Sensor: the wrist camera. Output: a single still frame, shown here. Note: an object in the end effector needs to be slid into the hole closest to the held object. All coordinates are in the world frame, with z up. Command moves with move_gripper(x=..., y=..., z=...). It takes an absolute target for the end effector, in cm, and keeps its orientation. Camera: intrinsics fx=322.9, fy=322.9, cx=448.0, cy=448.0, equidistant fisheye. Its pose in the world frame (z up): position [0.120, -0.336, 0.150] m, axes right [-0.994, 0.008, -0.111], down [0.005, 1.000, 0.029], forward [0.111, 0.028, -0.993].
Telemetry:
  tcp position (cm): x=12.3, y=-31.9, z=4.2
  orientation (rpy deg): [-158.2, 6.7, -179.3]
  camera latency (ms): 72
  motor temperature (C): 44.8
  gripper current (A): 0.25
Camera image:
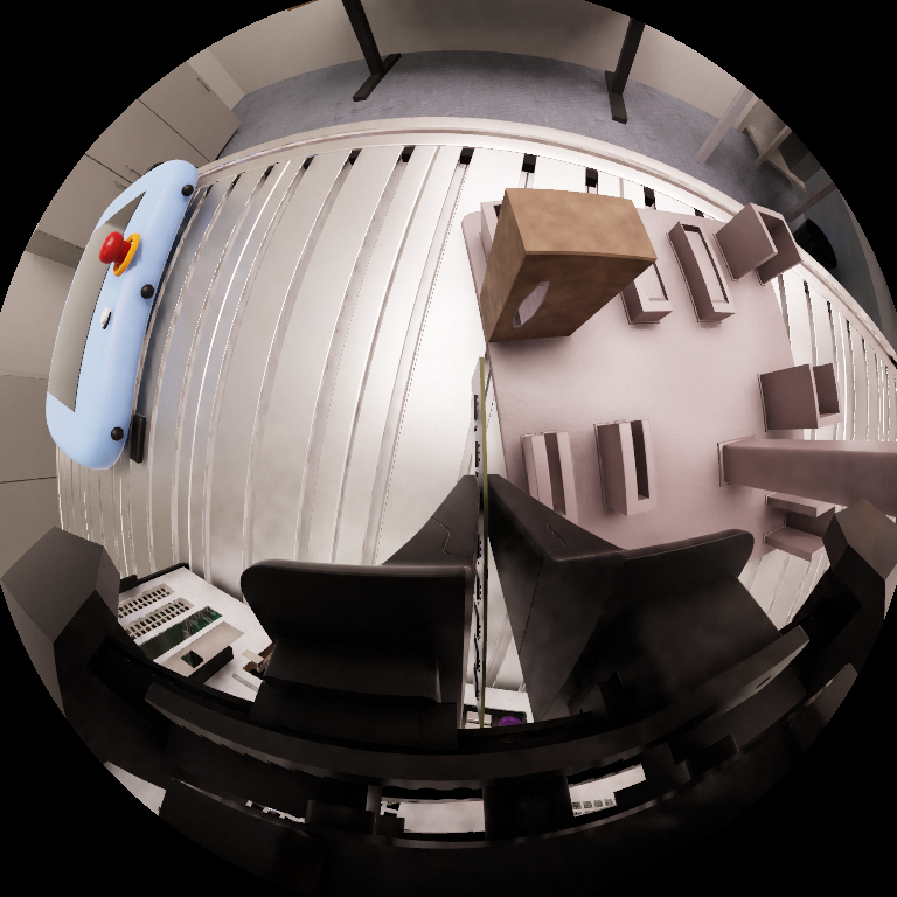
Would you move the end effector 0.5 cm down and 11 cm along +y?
move_gripper(x=12.3, y=-20.9, z=3.7)

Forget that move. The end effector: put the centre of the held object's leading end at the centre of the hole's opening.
move_gripper(x=10.5, y=-34.0, z=4.7)
